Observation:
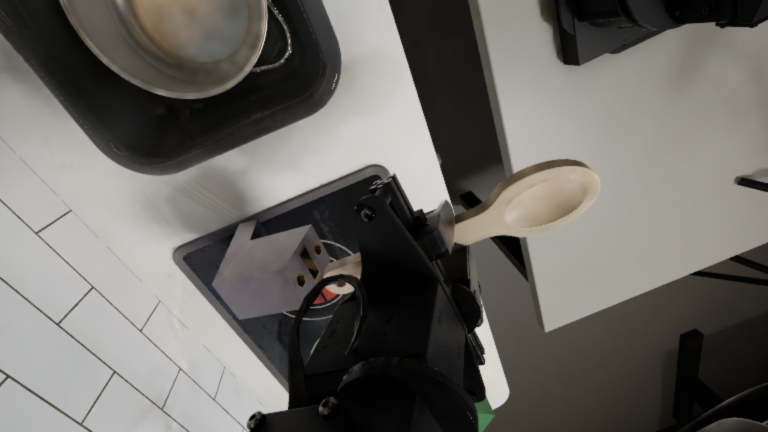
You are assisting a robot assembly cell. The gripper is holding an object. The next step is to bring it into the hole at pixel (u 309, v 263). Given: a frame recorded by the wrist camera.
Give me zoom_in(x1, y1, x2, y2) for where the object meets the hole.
zoom_in(270, 230, 400, 360)
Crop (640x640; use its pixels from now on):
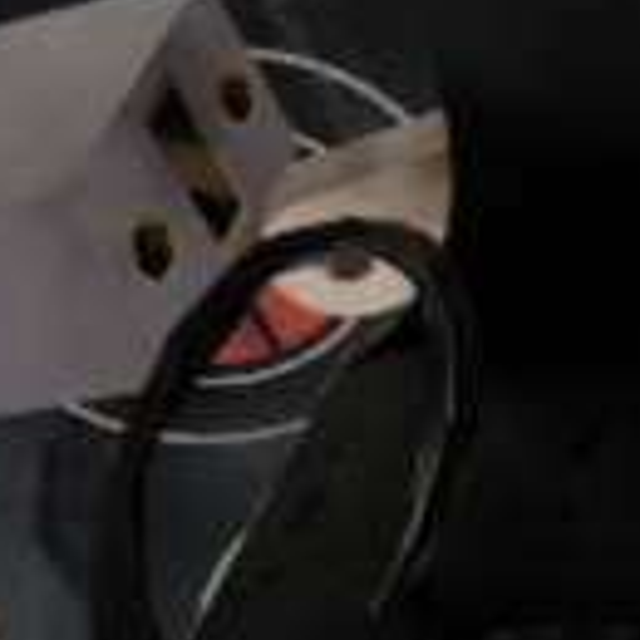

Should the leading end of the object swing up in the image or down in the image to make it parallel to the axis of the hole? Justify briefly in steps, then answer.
Leading end at (278, 261)
10 mm back along its center line: (348, 234)
If it were straight, that would be at (350, 246)
The difference has a component of 13.1 px up in the image
At about 8.49 px/mm, that's 13.1 / 8.49 = 1.5 mm
Its back end leans asin(1.5 / 10) = 9° that way, so its leading end points down in the image
So: Up

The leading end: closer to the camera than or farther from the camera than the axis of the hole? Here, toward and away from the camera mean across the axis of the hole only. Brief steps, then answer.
Leading end at (278, 261), hole at (196, 165)
Gap along the axis ≈ 13.3 mm
Pushed straight in, it lands at (185, 279)
Its miss has a component of 30.9 px closer to the camera
Scale that way ≈ 4.44 px/mm
Offset = 30.9 / 4.44 = 7.0 mm
So: Closer

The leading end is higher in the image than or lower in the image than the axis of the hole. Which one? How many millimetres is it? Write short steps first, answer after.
Leading end at (278, 261), hole at (196, 165)
Gap along the axis ≈ 13.3 mm
Pushed straight in, it lands at (185, 279)
Its miss has a component of 109.3 px down in the image
Scale that way ≈ 8.0 px/mm
Offset = 109.3 / 8.0 = 13.7 mm
So: 13.7 mm lower
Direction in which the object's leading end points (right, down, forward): [-0.88, 0.38, 0.28]
